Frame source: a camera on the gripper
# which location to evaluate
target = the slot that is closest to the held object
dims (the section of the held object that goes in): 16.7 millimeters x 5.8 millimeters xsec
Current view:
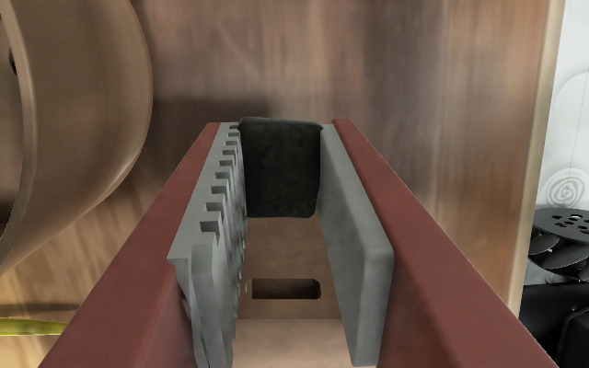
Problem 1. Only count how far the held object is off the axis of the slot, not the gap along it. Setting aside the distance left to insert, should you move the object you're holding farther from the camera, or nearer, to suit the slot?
Nearer
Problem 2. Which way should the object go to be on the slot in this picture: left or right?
right
